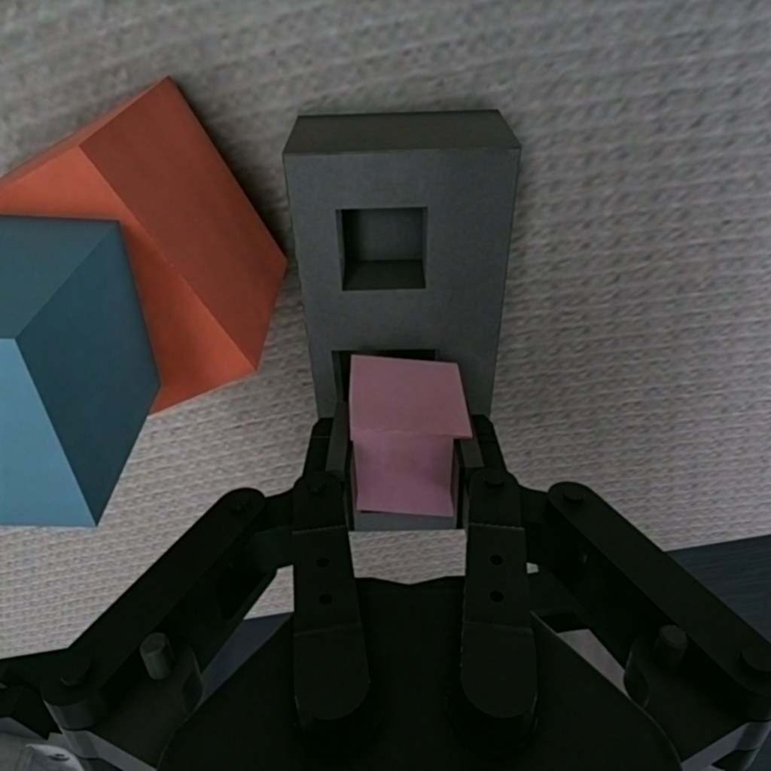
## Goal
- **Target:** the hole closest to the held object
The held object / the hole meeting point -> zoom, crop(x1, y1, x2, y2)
crop(270, 300, 480, 510)
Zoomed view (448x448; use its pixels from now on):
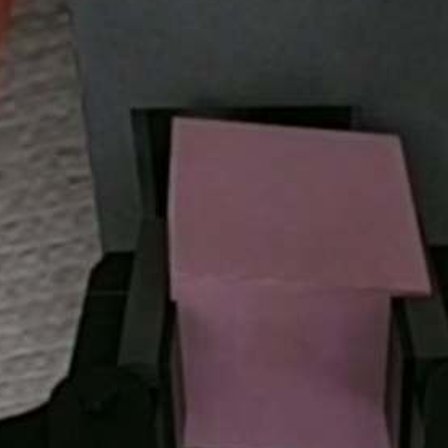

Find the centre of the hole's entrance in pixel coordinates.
[249, 196]

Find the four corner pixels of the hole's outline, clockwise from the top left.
[130, 108], [364, 102], [357, 275], [148, 280]

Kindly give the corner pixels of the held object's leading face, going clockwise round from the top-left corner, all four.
[173, 116], [402, 133], [367, 301], [163, 288]

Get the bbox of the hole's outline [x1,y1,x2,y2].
[130, 102, 364, 280]

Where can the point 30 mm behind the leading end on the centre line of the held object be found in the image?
[281, 349]

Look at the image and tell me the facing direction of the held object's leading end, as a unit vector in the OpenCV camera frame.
[0.00, -0.62, 0.79]

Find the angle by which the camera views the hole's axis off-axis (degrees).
40 degrees

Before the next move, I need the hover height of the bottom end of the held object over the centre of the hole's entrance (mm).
8.0 mm

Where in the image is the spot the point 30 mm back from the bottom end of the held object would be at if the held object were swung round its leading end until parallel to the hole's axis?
[282, 351]

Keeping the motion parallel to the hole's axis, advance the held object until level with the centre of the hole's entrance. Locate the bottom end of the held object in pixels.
[275, 183]

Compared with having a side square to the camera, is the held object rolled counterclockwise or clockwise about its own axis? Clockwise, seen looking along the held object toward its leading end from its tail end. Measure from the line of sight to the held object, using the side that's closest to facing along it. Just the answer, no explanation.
clockwise

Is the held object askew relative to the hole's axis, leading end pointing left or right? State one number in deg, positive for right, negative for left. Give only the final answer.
0

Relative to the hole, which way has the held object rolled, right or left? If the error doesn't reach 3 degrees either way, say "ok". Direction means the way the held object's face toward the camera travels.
right

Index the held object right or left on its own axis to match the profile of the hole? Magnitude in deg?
left, 7 degrees

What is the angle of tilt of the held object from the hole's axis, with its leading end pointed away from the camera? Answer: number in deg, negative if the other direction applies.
1

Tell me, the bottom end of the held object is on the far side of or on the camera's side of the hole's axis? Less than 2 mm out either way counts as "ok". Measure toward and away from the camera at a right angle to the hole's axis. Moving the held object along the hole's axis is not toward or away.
camera's side
